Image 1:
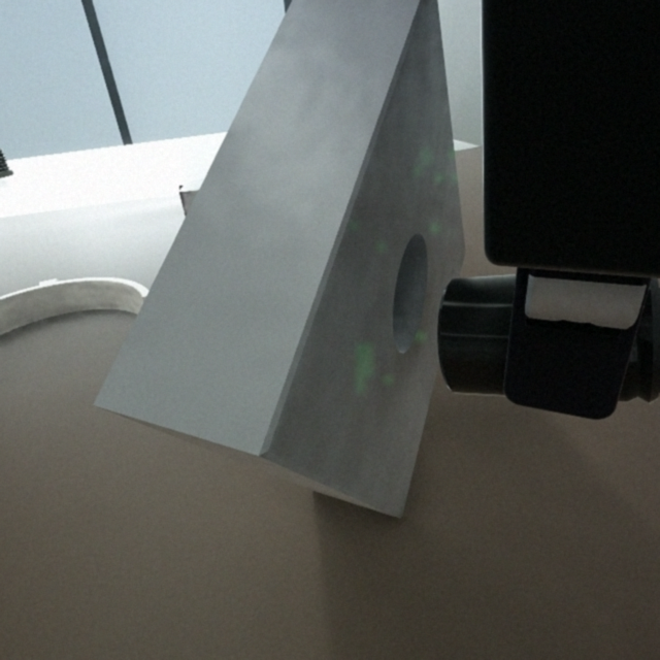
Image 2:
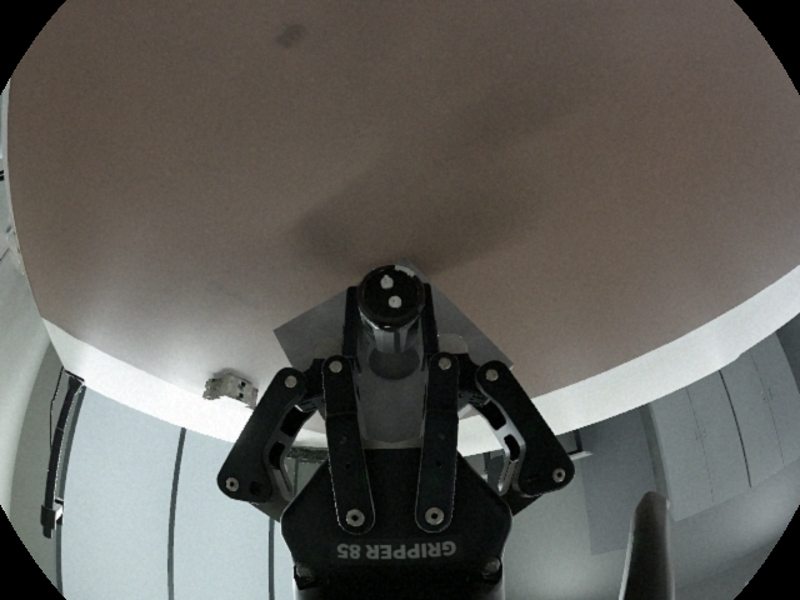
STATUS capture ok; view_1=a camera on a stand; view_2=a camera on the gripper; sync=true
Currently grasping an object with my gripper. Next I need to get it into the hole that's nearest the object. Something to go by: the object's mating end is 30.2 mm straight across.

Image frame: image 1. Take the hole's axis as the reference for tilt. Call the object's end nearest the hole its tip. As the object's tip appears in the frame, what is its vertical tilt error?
Tip tilted down
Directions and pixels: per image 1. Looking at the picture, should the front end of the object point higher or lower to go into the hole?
higher
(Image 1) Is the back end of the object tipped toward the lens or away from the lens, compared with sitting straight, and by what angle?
Toward the lens, 6°
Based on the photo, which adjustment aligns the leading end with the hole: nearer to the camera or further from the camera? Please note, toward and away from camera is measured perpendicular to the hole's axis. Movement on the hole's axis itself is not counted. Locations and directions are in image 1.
Nearer
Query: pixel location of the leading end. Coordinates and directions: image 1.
(453,336)
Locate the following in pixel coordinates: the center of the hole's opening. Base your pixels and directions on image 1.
(411,294)
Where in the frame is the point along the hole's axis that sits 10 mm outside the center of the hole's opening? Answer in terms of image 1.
(450,298)
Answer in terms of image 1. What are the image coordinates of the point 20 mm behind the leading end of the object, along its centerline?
(535,335)
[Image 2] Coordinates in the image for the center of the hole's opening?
(393,355)
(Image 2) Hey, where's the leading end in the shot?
(392,328)
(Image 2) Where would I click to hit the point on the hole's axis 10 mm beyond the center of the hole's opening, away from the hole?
(393,346)
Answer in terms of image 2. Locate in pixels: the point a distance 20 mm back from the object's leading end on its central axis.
(391,314)
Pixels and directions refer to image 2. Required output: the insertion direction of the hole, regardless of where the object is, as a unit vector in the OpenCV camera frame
[0.00, 0.60, 0.80]
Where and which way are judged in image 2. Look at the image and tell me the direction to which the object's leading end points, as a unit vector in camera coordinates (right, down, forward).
[-0.01, 0.44, 0.90]
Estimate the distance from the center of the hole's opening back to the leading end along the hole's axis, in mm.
11.2
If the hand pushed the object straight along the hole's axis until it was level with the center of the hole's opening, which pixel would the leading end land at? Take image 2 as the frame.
(392,338)
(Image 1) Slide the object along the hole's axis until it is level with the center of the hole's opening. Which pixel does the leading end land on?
(412,329)
